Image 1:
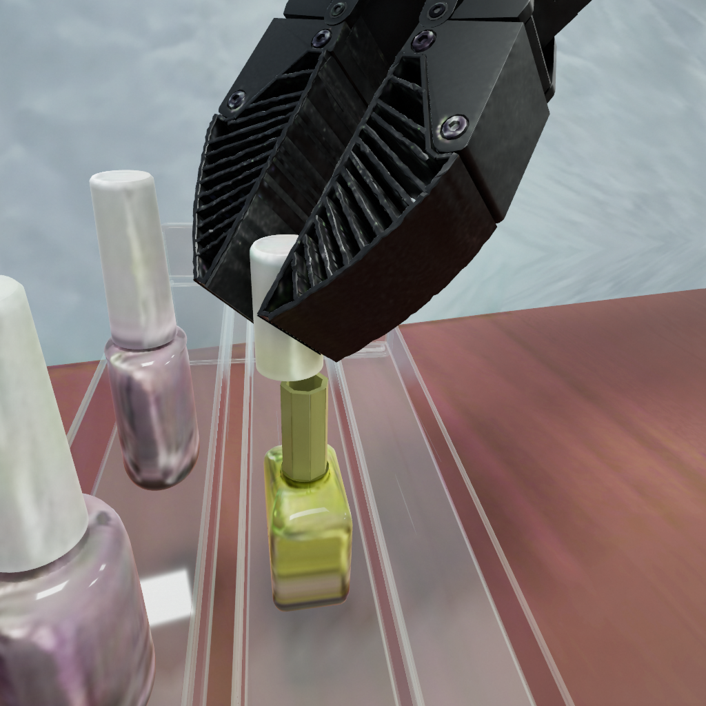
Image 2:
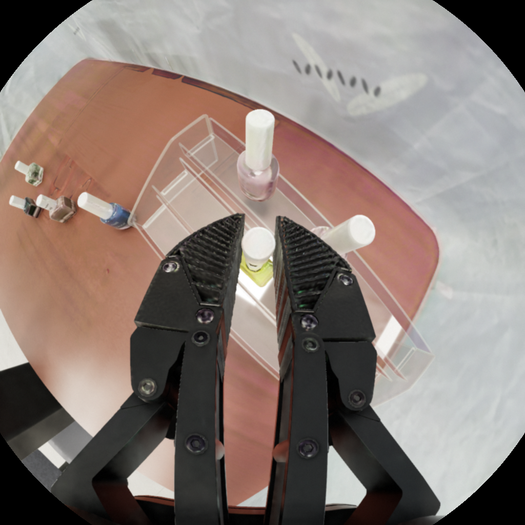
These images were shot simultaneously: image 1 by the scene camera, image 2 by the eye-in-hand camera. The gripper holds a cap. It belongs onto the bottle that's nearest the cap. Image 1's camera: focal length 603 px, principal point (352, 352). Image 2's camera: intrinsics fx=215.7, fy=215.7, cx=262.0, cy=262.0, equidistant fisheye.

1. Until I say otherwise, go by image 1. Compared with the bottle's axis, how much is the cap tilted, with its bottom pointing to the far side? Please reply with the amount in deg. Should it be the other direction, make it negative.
0

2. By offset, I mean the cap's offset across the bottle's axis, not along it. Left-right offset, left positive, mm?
3.6 mm

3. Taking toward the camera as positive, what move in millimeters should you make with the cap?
-2.0 mm

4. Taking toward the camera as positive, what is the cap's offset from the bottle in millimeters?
2.0 mm

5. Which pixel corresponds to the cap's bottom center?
(289, 363)

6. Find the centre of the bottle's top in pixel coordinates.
(304, 381)

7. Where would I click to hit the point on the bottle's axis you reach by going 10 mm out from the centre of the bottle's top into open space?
(304, 346)

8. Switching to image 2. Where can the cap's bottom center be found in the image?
(257, 252)

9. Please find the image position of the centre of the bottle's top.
(254, 259)

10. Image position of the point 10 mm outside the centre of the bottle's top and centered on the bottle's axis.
(254, 257)

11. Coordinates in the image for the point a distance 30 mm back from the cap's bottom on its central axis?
(258, 243)

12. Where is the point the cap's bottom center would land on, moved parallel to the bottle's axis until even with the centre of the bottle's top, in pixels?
(257, 253)

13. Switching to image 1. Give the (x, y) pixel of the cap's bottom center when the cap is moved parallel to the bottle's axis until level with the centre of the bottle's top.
(290, 386)

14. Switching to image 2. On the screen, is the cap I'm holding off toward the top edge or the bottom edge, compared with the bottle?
top
